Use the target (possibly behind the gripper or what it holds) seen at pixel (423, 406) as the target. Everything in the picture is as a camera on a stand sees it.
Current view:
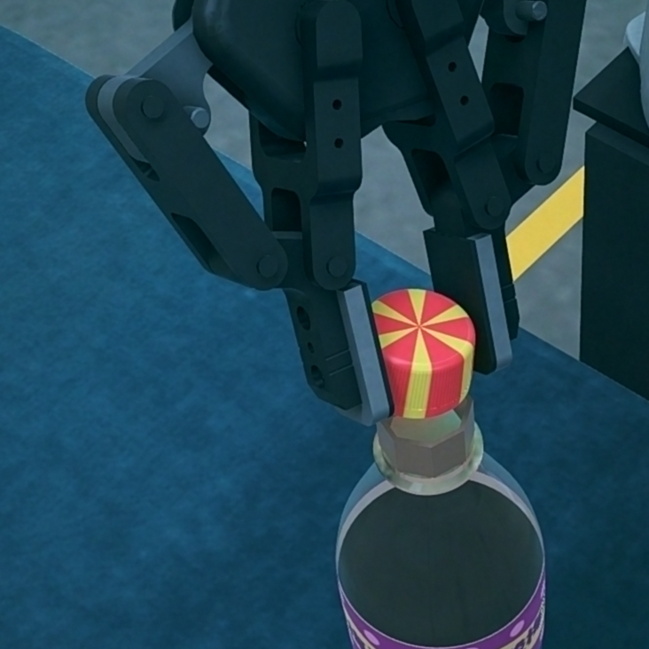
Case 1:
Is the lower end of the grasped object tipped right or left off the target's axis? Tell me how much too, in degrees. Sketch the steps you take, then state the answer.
Lower end at [410, 373]
10 mm back along its center line: [415, 347]
If it were straight, that would be at [408, 350]
The difference has a component of 7.5 px right
At about 3.86 px/mm, that's 7.5 / 3.86 = 1.9 mm
Its top leans asin(1.9 / 10) = 11° that way, so its lower end points left
Answer: 11° left
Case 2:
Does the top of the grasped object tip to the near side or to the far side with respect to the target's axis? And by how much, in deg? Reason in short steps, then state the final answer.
Lower end at [410, 373]
10 mm back along its center line: [415, 347]
If it were straight, that would be at [408, 350]
The difference has a component of 2.7 px to the far side
At about 3.07 px/mm, that's 2.7 / 3.07 = 0.9 mm
Its top leans asin(0.9 / 10) = 5° that way, so its lower end points to the near side
Answer: 5° to the far side
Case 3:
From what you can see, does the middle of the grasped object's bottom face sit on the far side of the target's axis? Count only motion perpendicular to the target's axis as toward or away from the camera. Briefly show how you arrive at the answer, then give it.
Lower end at [410, 373], target at [423, 406]
Gap along the axis ≈ 8.3 mm
Pushed straight on, it lands at [412, 391]
Its miss has a component of 16.1 px to the far side
Scale that way ≈ 3.05 px/mm
Offset = 16.1 / 3.05 = 5.3 mm
Answer: Yes
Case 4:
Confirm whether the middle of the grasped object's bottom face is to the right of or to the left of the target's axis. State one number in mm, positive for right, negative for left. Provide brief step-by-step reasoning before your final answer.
Lower end at [410, 373], target at [423, 406]
Gap along the axis ≈ 8.3 mm
Pushed straight on, it lands at [412, 391]
Its miss has a component of 9.3 px left
Scale that way ≈ 3.75 px/mm
Offset = 9.3 / 3.75 = 2.5 mm
Answer: -2.5
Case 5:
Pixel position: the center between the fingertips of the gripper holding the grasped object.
[418, 365]
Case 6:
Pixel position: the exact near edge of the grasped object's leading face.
[416, 419]
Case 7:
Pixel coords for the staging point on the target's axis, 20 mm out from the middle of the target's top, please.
[419, 362]
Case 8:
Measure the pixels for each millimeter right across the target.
3.8
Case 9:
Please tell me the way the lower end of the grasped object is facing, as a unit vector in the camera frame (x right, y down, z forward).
[-0.09, 0.70, 0.71]
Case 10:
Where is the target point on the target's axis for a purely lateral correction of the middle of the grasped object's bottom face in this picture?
[421, 388]
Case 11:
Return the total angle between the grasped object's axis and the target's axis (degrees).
12
